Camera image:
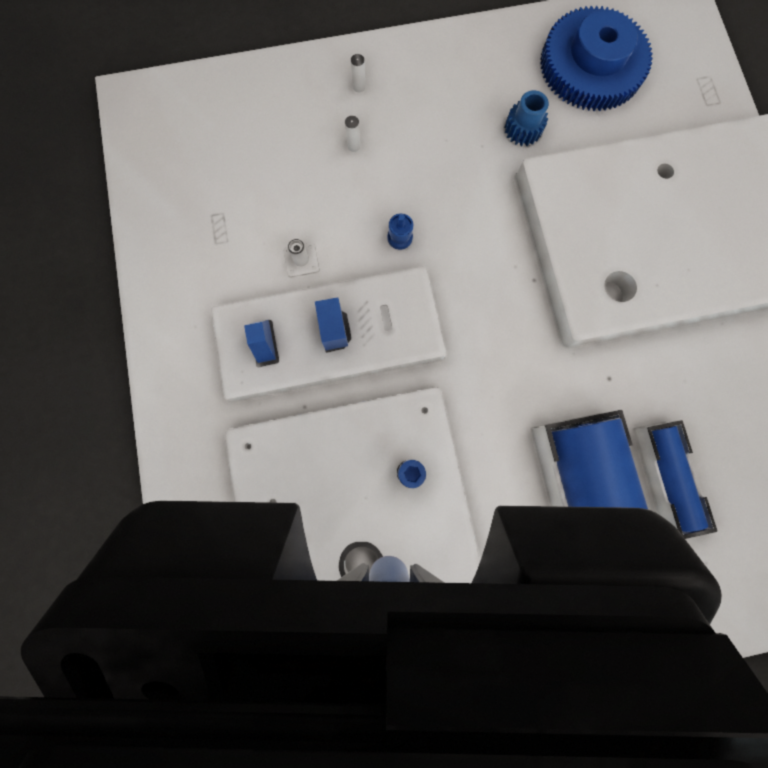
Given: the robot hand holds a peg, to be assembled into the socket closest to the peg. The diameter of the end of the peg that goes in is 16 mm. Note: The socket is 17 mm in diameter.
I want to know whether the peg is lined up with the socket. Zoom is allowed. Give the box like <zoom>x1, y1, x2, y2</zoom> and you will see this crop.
<zoom>300, 500, 440, 640</zoom>
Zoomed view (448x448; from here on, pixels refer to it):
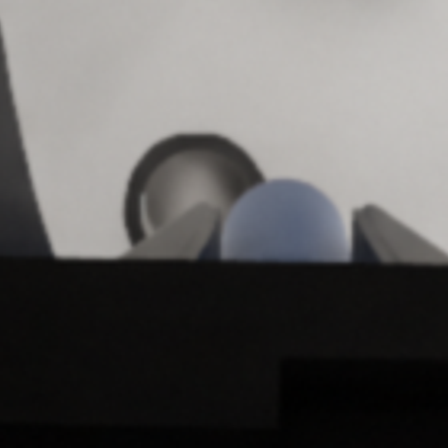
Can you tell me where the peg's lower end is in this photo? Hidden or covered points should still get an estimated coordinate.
x=284, y=243
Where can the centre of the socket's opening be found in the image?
x=197, y=209
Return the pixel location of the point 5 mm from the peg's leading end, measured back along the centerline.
x=284, y=253
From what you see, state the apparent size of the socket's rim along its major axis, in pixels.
121 px
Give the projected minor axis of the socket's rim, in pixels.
114 px
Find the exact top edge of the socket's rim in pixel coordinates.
x=198, y=148
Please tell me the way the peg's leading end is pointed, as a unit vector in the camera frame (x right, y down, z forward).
[0.00, 0.19, 0.98]
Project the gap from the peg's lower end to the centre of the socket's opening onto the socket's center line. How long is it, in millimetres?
Hard to tell from nearly end-on: probably 19 to 43 mm. A side view would settle it.
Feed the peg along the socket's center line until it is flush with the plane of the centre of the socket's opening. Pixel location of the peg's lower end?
x=280, y=186
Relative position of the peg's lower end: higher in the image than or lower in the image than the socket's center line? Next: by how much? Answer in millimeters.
higher, 3 mm
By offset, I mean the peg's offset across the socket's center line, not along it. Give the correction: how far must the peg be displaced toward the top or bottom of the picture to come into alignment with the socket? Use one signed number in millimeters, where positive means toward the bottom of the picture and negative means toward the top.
+3 mm
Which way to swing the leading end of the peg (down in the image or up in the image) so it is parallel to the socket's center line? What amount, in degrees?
up, 1°
